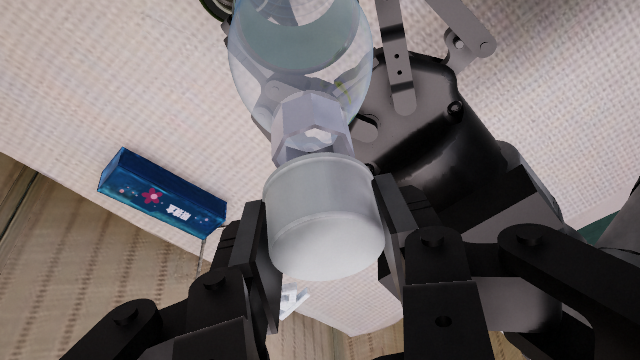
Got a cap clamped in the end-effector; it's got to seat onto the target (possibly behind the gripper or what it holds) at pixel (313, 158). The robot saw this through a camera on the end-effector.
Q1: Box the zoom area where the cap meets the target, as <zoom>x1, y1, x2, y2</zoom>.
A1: <zoom>260, 70, 480, 290</zoom>
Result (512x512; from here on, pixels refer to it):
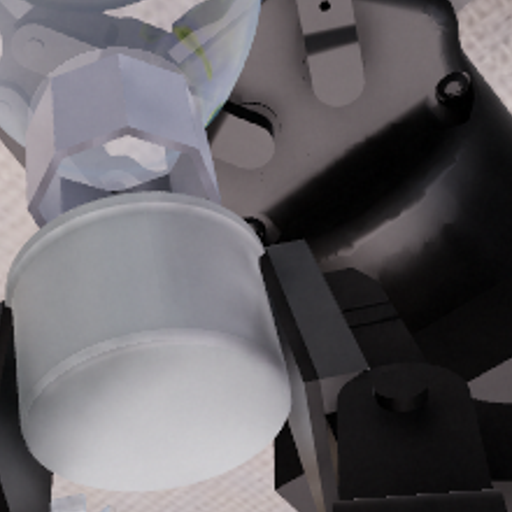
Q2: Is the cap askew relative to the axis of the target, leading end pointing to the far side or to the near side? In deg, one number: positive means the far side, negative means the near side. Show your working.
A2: If it were straight, the cap would be seen about 45° from end-on
It's seen about 50° from end-on
Its back end leans 50 - 45 = 5° to the far side, so its leading end points to the near side
So: -5
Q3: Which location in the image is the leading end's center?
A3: (137, 285)
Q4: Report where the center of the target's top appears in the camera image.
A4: (125, 206)
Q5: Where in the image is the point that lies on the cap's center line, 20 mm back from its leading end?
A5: (157, 413)
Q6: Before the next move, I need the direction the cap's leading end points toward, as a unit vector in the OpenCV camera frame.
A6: [-0.12, -0.73, 0.67]
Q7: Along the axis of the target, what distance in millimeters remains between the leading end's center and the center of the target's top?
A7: 15.2 mm
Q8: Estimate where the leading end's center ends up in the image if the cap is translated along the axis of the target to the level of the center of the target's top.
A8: (127, 208)
